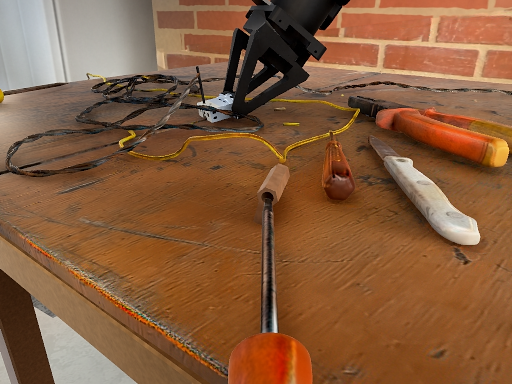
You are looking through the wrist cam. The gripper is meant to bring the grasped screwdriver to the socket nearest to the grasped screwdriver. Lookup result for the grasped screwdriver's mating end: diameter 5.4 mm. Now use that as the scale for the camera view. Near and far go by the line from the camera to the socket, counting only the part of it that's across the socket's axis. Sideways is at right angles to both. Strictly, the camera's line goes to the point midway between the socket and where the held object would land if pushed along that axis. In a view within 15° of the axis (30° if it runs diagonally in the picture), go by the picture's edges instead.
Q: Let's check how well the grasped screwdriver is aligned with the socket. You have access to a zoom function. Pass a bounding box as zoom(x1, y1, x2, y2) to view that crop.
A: zoom(220, 160, 320, 260)
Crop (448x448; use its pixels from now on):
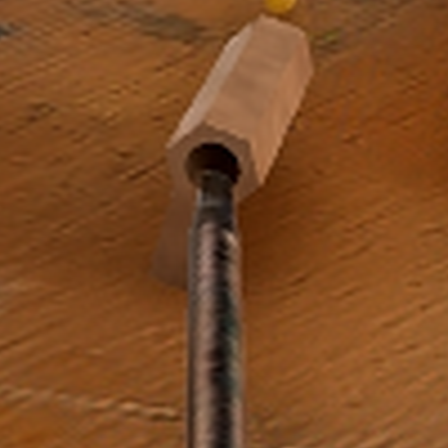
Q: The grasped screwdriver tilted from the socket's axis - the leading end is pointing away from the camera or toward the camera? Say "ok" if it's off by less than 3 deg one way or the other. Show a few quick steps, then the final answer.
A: Leading end at [213, 173]
50 mm back along its center line: [217, 399]
If it were straight, that would be at [94, 401]
The difference has a component of 51.3 px toward the camera
At about 9.33 px/mm, that's 51.3 / 9.33 = 5.5 mm
Its back end leans asin(5.5 / 50) = 6° that way, so its leading end points away from the camera
So: Away
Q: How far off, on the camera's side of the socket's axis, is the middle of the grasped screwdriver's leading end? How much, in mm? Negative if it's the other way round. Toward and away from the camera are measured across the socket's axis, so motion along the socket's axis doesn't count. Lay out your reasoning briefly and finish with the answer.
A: Leading end at [213, 173], socket at [212, 168]
Gap along the axis ≈ 0.9 mm
Pushed straight in, it lands at [215, 170]
Its miss has a component of 0.4 px away from the camera
Scale that way ≈ 7.77 px/mm
Offset = 0.4 / 7.77 = 0.1 mm
So: -0.1
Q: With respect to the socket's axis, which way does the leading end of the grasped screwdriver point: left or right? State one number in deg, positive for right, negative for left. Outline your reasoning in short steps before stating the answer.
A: Leading end at [213, 173]
50 mm back along its center line: [217, 399]
If it were straight, that would be at [94, 401]
The difference has a component of 107.4 px right
At about 11.25 px/mm, that's 107.4 / 11.25 = 9.5 mm
Its back end leans asin(9.5 / 50) = 11° that way, so its leading end points left
So: -11
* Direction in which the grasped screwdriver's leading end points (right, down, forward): [0.02, -0.38, 0.92]
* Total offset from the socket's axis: 0.3 mm
